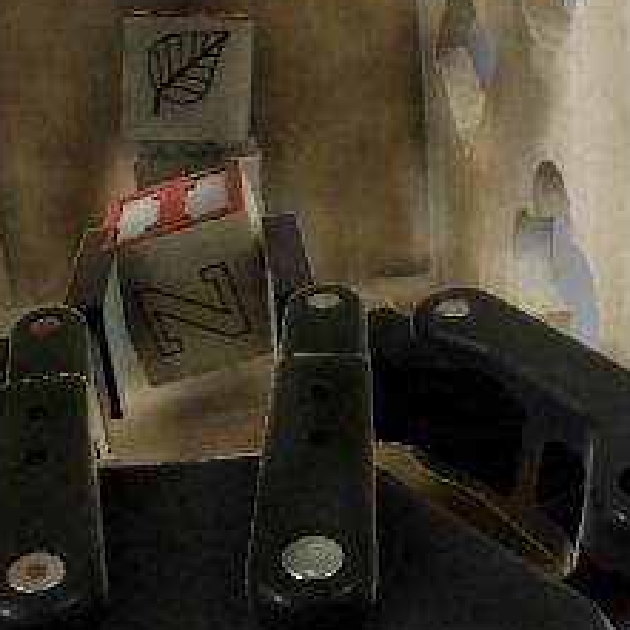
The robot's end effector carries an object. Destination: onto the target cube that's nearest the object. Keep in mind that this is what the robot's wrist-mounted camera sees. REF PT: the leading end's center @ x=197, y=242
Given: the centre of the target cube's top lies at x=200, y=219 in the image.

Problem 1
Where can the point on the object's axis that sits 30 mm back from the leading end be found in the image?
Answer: x=195, y=304
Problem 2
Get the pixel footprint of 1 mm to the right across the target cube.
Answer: 4.2
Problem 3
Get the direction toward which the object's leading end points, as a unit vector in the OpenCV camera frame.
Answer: [0.01, -0.38, 0.92]
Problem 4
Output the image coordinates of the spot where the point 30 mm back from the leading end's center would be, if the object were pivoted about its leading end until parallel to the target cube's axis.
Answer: x=193, y=286
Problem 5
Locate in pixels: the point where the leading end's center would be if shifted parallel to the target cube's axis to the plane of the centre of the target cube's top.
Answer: x=200, y=220
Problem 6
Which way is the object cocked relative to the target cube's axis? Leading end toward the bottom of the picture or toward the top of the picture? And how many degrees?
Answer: up, 7°
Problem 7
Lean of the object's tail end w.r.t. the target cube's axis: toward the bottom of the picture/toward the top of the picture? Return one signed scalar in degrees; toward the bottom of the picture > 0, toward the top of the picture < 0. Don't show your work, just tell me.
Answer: 7
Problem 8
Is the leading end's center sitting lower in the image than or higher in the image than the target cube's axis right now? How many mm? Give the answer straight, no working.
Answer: lower, 0.3 mm
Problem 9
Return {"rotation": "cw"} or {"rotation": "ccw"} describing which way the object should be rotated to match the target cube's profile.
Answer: {"rotation": "cw"}
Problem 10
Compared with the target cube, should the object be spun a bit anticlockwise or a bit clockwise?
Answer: clockwise
